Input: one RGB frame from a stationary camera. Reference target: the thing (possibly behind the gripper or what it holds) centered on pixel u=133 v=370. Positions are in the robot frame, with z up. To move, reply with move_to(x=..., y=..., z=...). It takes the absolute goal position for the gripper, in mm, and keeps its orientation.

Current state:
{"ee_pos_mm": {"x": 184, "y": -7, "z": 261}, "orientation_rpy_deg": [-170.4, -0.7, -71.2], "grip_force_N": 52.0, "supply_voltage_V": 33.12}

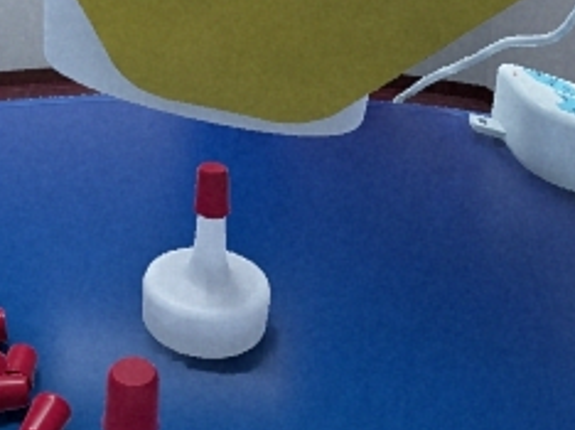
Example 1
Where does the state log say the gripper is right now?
{"x": 184, "y": -7, "z": 261}
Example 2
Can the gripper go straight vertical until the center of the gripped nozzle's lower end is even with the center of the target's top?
move_to(x=184, y=-7, z=222)
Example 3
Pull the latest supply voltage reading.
33.12 V
